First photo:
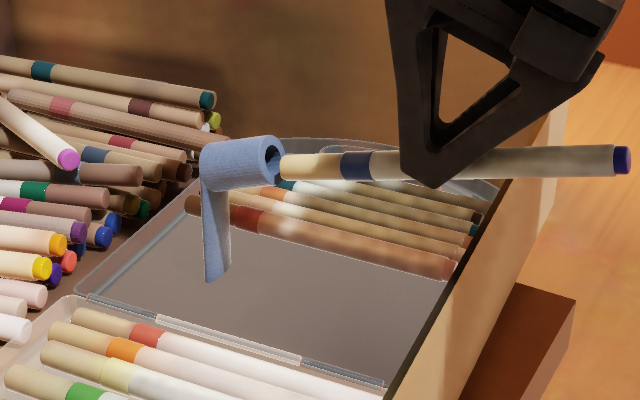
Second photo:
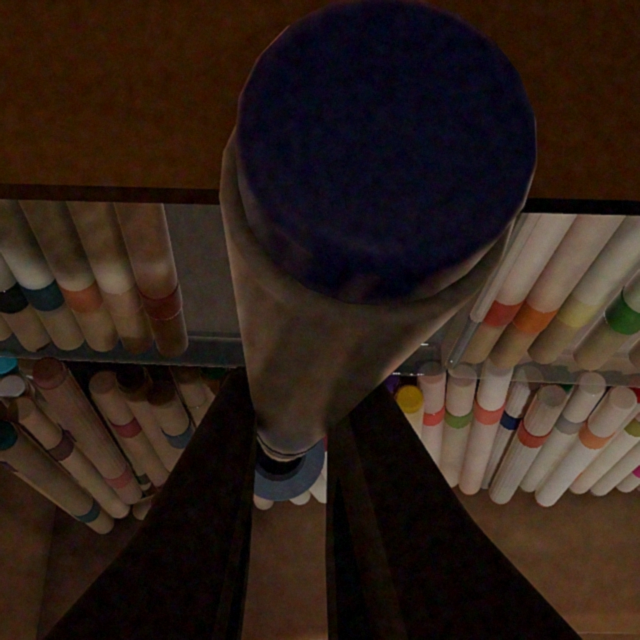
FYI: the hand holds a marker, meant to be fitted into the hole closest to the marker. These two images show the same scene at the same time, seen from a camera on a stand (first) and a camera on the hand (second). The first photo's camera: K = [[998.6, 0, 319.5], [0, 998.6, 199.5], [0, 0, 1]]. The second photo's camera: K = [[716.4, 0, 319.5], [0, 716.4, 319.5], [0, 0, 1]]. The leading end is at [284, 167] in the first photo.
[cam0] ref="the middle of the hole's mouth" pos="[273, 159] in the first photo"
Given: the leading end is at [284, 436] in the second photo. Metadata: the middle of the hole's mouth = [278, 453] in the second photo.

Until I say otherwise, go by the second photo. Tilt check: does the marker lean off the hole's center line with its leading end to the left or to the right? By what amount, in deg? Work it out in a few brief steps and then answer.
Leading end at [284, 436]
50 mm back along its center line: [293, 409]
If it were straight, that would be at [283, 440]
The difference has a component of 9.5 px to the right
At about 7.55 px/mm, that's 9.5 / 7.55 = 1.3 mm
Its tail end leans asin(1.3 / 50) = 1° that way, so its leading end points to the left
Answer: 1 deg left

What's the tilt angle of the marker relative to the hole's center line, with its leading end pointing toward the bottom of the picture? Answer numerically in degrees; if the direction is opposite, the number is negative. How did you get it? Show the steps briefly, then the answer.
Leading end at [284, 436]
50 mm back along its center line: [293, 409]
If it were straight, that would be at [283, 440]
The difference has a component of 30.3 px toward the top of the picture
At about 7.63 px/mm, that's 30.3 / 7.63 = 4.0 mm
Its tail end leans asin(4.0 / 50) = 5° that way, so its leading end points toward the bottom of the picture
Answer: +5

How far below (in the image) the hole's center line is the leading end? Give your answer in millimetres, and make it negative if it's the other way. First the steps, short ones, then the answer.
Leading end at [284, 436], hole at [278, 453]
Gap along the axis ≈ 4.4 mm
Pushed straight in, it lands at [284, 436]
Its miss has a component of 16.2 px toward the top of the picture
Scale that way ≈ 4.92 px/mm
Offset = 16.2 / 4.92 = 3.3 mm
Answer: -3.3
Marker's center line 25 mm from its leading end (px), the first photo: [343, 166]
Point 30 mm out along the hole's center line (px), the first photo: [342, 151]
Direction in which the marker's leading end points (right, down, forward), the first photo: [-0.88, 0.00, 0.48]
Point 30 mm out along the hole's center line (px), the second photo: [276, 458]
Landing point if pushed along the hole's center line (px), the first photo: [274, 169]
